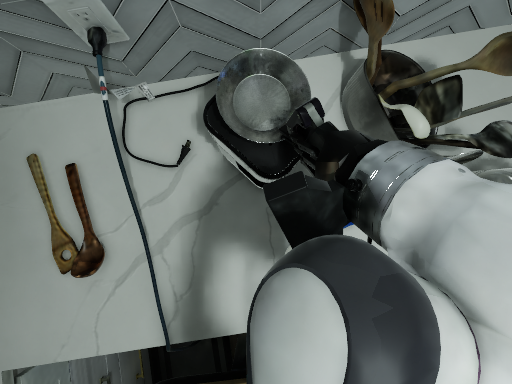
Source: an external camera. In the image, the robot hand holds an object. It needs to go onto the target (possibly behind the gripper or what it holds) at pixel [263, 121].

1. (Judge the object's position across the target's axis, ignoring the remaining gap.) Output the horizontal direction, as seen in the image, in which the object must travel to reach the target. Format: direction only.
right
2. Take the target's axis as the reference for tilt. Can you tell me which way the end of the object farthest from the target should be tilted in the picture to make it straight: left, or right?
Left
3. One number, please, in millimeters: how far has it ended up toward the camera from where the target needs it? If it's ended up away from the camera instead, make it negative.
-20.9 mm
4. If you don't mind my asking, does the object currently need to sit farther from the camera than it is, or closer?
closer
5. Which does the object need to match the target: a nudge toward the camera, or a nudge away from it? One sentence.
It needs a nudge toward the camera.
